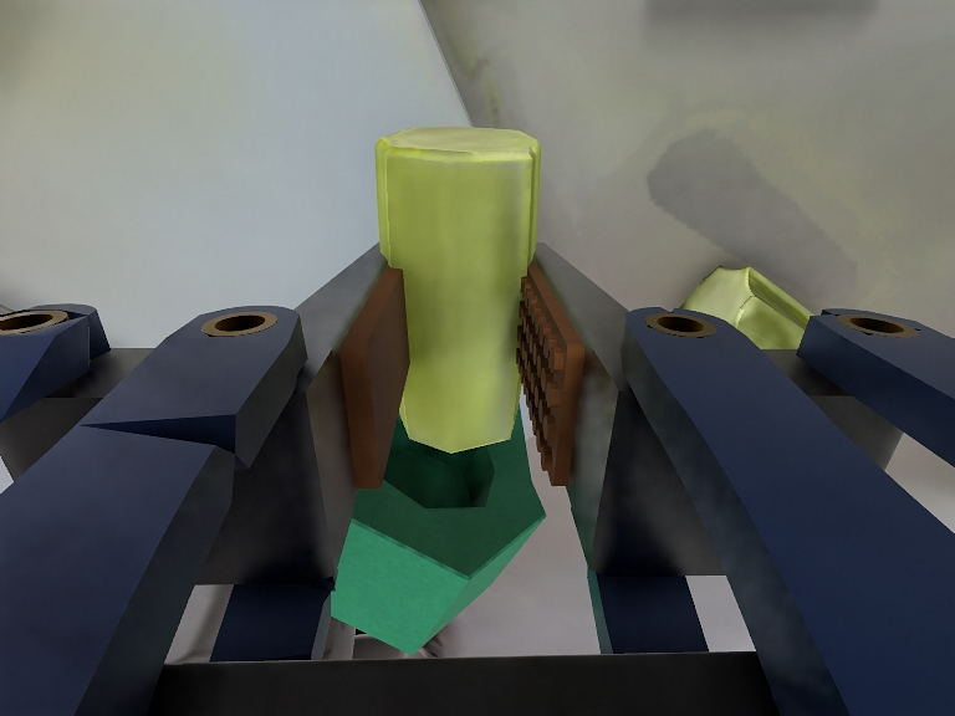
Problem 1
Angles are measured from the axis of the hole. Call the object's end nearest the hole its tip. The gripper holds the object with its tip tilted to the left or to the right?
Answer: The tip is tilted to the right.

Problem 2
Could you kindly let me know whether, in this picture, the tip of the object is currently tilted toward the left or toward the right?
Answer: The tip is tilted toward the right.

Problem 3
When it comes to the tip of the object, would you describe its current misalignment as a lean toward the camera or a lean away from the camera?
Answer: Away

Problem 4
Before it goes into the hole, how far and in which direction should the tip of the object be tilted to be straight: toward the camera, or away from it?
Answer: 9° toward the camera

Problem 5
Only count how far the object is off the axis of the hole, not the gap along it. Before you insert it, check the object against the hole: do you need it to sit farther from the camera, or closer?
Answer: Closer
